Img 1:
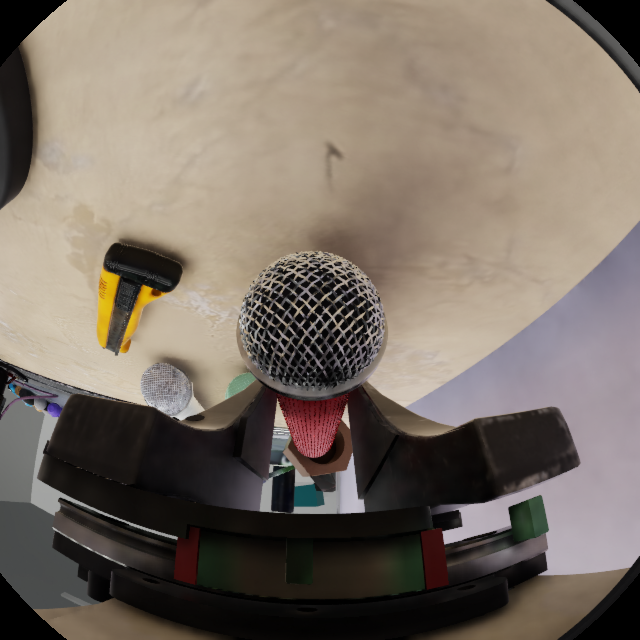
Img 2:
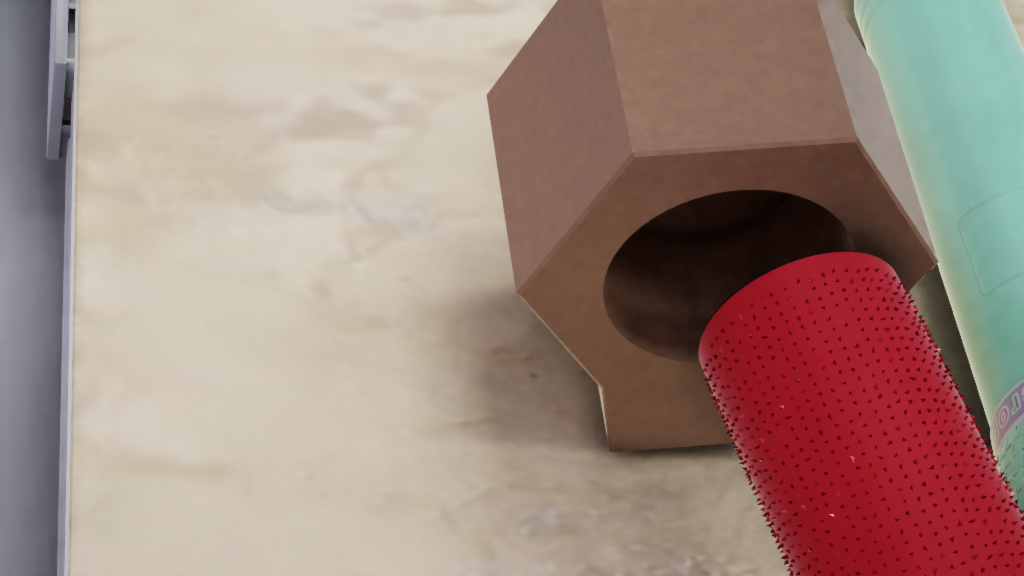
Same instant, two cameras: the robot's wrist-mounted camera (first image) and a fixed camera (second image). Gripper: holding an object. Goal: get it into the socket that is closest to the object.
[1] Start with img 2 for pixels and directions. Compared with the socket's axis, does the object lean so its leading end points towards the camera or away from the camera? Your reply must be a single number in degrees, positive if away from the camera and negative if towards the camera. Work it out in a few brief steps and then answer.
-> Leading end at (797, 317)
30 mm back along its center line: (862, 454)
If it were straight, that would be at (831, 451)
The difference has a component of 13.0 px away from the camera
At about 3.52 px/mm, that's 13.0 / 3.52 = 3.7 mm
Its tail end leans asin(3.7 / 30) = 7° that way, so its leading end points towards the camera
=> -7
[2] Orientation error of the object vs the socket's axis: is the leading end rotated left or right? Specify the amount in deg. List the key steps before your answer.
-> Leading end at (797, 317)
30 mm back along its center line: (862, 454)
If it were straight, that would be at (831, 451)
The difference has a component of 29.7 px right
At about 5.98 px/mm, that's 29.7 / 5.98 = 5.0 mm
Its tail end leans asin(5.0 / 30) = 10° that way, so its leading end points left
=> 10° left
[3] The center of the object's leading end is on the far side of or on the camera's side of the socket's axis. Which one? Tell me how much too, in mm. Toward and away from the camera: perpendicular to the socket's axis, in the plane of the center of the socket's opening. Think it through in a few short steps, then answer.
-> Img 2: leading end at (797, 317), socket at (729, 279)
Img 1: leading end at (313, 439), socket at (323, 443)
Let g be the gap along the axis, d the offset away from img 2's camera, and s the offset to the right in img 2
s ≈ 10.0 mm
In img 2 it looks 9.3 mm out along the axis: 0.76 g + 0.66 d - 0.01 s = 9.3
In img 1 it looks -8.2 mm across the axis (down is positive): -1.0 d - 0.09 s = -8.2
Solving: g = 6.0 mm, d = 7.3 mm
=> 7.3 mm to the far side
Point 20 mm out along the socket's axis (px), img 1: (328, 440)
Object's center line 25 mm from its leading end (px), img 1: (313, 434)
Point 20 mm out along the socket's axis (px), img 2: (749, 366)
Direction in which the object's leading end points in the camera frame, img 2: [-0.30, -0.76, 0.58]
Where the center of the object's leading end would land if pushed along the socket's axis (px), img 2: (790, 292)
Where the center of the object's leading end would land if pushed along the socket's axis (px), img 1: (312, 440)
